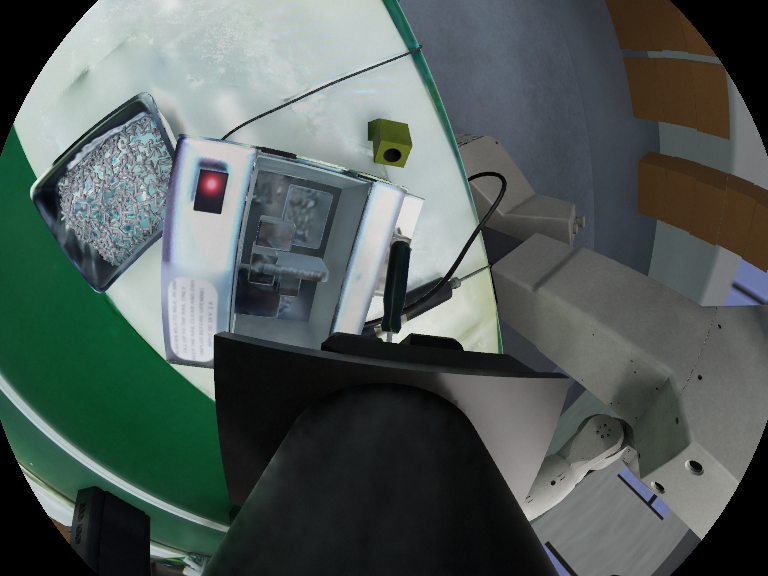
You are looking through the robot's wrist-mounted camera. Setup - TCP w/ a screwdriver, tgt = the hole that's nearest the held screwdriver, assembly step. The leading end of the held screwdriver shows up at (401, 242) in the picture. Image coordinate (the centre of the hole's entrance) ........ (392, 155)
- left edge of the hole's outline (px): (383, 156)
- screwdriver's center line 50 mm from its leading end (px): (392, 317)
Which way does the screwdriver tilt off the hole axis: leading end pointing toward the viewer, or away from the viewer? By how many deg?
toward, 8 deg
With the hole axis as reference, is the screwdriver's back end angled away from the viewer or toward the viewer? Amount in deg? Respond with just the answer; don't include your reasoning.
away, 8 deg
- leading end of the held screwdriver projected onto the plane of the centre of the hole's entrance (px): (392, 158)
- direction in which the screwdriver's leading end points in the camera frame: [0.13, -0.95, 0.29]
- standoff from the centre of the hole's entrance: 90.3 mm
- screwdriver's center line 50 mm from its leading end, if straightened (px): (407, 314)
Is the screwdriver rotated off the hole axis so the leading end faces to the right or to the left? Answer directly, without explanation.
right
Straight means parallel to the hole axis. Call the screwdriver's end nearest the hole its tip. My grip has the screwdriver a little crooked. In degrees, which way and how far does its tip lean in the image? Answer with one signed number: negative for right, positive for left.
-11°
